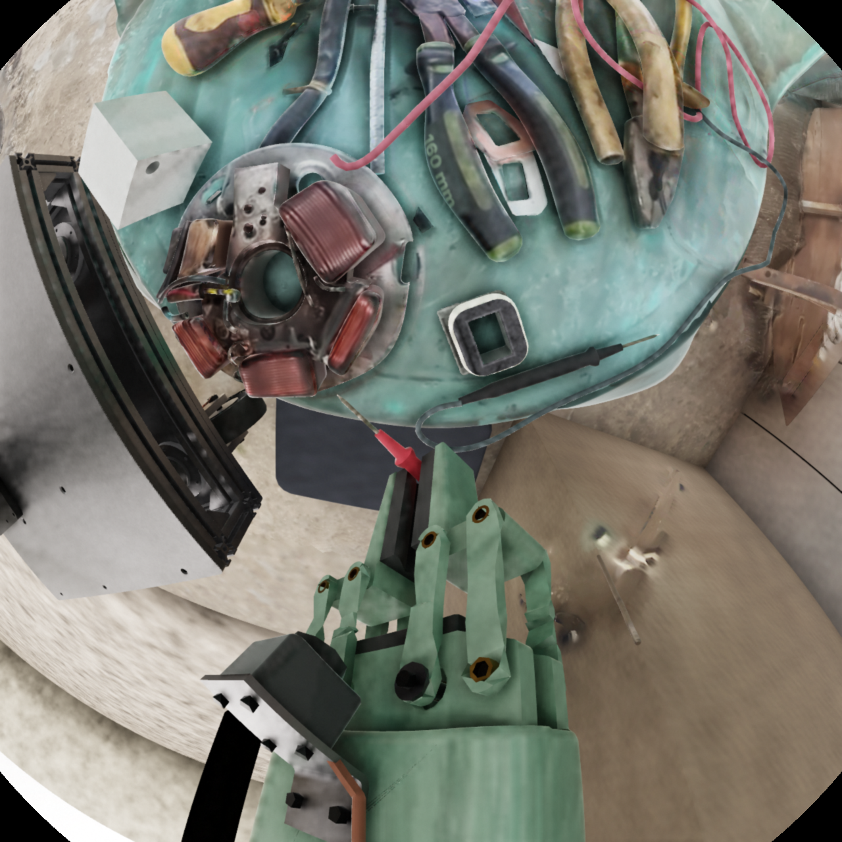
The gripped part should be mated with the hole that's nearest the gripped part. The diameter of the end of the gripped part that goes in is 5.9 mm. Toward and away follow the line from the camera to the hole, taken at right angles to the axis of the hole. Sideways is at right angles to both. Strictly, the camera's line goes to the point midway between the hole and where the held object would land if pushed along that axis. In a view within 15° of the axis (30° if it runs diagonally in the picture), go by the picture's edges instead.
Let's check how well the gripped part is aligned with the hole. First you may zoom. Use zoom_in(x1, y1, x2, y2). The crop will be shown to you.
zoom_in(0, 90, 420, 510)
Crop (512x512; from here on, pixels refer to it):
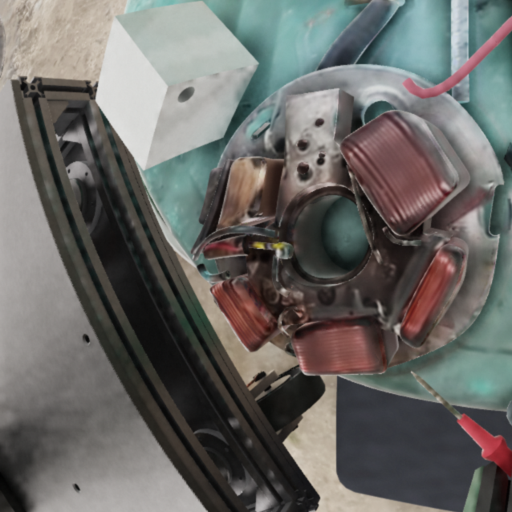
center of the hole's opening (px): [186, 94]
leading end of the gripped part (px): [409, 370]
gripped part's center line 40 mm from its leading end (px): [492, 446]
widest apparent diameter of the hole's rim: 21 px
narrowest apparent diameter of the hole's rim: 10 px
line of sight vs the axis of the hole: 54°
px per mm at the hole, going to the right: 3.0
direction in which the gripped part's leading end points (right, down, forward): [-0.67, -0.66, -0.35]
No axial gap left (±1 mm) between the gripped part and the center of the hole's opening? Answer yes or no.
no
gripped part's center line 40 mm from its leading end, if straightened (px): [486, 453]
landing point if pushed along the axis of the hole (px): [186, 107]
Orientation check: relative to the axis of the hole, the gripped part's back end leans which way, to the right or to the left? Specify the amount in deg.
right, 5°
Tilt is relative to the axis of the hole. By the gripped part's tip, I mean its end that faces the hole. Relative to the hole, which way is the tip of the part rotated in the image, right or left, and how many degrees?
Left, 5 degrees
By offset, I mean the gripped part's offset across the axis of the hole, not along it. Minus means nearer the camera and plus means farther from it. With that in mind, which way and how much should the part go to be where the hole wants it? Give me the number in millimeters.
-6.8 mm
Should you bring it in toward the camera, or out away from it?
In toward the camera
